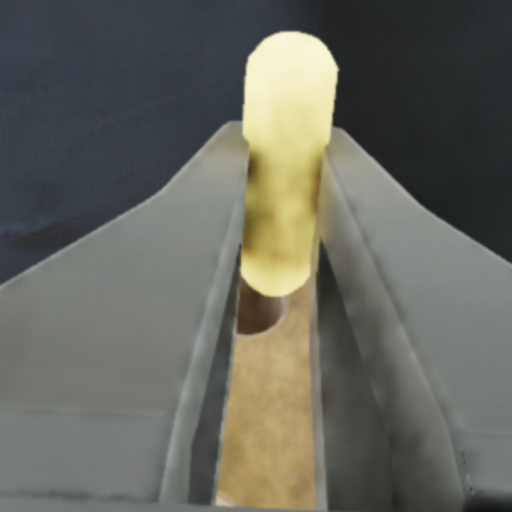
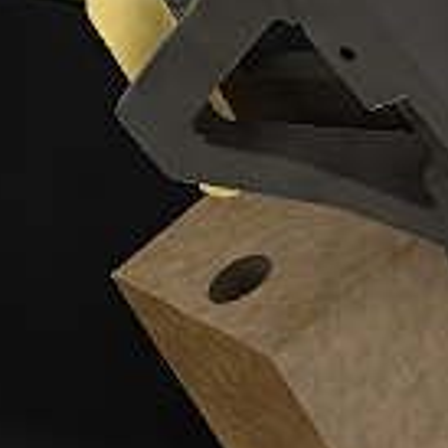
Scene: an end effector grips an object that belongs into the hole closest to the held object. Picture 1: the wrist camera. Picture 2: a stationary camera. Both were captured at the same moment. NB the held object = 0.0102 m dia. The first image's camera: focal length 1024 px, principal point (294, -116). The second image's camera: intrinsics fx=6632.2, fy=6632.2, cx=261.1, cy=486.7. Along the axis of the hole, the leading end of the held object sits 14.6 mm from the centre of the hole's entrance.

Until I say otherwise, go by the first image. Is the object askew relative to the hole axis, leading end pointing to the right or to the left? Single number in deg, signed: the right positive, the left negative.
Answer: -1

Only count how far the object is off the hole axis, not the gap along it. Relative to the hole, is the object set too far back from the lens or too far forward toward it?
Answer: Too far forward toward the lens, 7 mm.

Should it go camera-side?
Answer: No.
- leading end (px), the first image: (274, 276)
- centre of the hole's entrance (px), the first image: (246, 300)
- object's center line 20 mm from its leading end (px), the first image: (283, 169)
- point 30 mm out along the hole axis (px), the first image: (253, 153)
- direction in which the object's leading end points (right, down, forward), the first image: [-0.07, 0.85, 0.52]
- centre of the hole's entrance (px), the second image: (239, 278)
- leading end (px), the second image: (237, 185)
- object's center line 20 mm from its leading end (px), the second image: (172, 81)
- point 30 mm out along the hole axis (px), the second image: (141, 127)
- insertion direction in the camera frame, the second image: [0.48, 0.73, 0.50]
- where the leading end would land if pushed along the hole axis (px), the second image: (284, 258)
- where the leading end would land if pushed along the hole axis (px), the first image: (269, 344)

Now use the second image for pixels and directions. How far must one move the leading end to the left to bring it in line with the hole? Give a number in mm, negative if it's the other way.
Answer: 7
